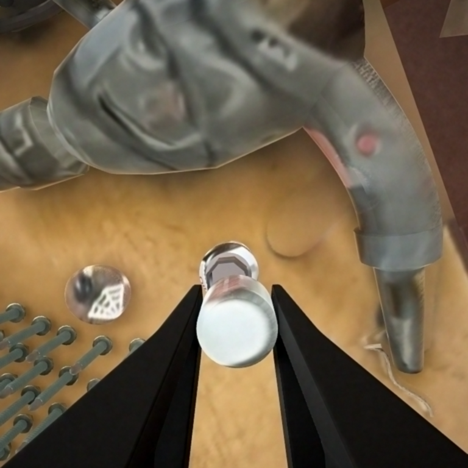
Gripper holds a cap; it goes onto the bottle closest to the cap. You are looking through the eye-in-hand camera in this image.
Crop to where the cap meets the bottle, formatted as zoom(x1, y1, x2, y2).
zoom(160, 240, 300, 380)
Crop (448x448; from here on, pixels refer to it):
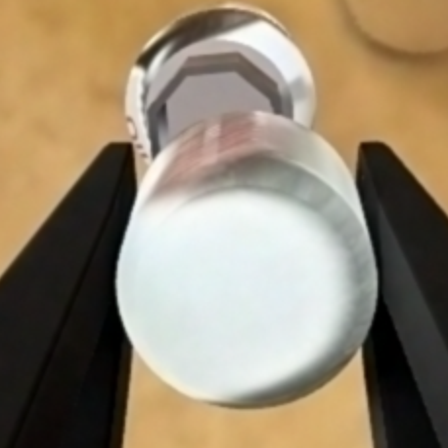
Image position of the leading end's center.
[247, 220]
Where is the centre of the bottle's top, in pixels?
[216, 131]
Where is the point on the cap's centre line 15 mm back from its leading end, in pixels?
[246, 271]
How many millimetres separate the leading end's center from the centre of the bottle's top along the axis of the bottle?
Can't tell exactly from nearly end-on: roughly 16 to 31 mm. A look from the side would settle it.
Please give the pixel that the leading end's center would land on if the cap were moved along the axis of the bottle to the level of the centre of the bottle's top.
[246, 167]
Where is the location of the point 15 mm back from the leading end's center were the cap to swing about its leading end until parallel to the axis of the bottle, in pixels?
[248, 261]
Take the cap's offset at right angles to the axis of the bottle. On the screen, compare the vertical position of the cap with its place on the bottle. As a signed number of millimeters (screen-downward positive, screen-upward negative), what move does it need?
-5.4 mm
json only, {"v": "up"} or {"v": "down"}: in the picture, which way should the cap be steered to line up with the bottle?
{"v": "up"}
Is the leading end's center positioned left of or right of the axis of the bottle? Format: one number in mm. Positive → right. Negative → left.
+4.6
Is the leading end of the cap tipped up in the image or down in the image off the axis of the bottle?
Up
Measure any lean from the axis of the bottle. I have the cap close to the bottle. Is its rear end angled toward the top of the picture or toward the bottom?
Bottom
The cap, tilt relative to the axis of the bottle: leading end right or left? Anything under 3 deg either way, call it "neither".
neither
